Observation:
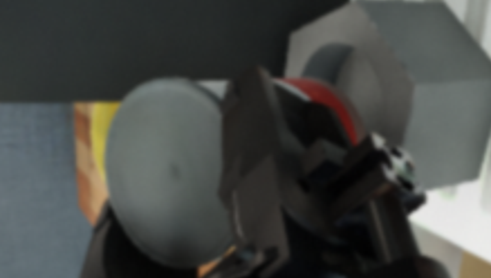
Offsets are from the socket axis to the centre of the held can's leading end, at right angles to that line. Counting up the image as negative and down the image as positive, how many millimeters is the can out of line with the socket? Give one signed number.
+10 mm
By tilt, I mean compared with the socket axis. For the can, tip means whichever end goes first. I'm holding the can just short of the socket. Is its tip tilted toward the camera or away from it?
Away from the camera.
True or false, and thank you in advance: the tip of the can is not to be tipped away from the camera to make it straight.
True
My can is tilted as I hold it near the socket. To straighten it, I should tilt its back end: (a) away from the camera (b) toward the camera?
a
